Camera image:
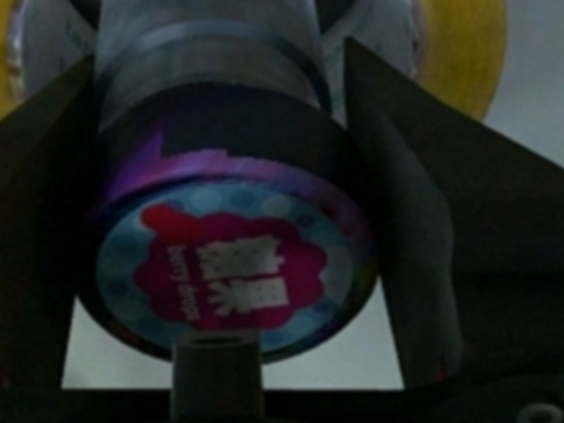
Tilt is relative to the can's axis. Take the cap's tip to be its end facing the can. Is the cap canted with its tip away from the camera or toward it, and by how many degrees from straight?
Tip toward the camera, 2°

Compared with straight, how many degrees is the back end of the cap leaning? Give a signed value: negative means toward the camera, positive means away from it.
+2°

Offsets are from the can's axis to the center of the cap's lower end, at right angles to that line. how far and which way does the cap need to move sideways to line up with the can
1.9 mm left

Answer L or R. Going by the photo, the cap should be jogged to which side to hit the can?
L
